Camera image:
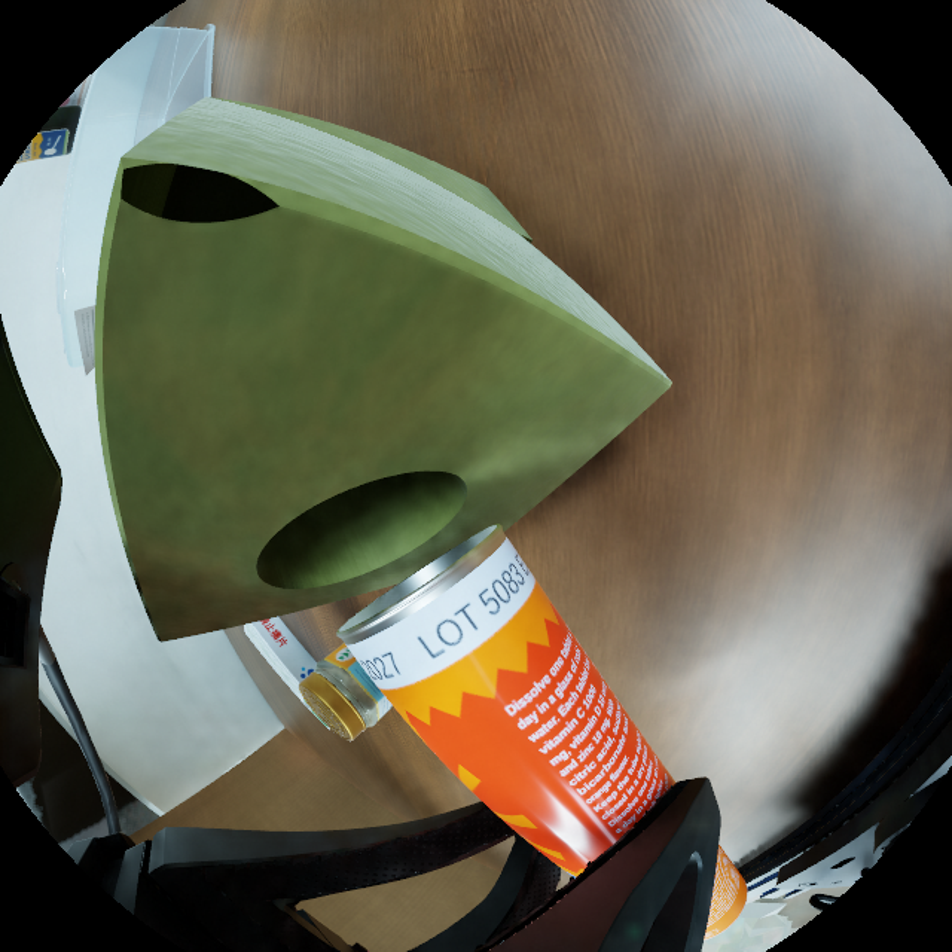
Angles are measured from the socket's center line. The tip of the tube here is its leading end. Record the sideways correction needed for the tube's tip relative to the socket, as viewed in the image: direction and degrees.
Right, 8.4°

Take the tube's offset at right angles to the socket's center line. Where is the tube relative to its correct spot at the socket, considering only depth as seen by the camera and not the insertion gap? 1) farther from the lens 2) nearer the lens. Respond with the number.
1

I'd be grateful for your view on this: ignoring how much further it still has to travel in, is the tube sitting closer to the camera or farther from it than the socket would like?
farther

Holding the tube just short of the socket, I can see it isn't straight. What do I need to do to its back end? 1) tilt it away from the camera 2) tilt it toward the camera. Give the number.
2

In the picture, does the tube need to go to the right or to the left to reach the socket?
It needs to go to the left.

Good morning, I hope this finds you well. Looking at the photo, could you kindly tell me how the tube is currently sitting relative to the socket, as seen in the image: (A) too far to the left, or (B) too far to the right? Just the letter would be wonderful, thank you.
B

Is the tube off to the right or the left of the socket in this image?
The right
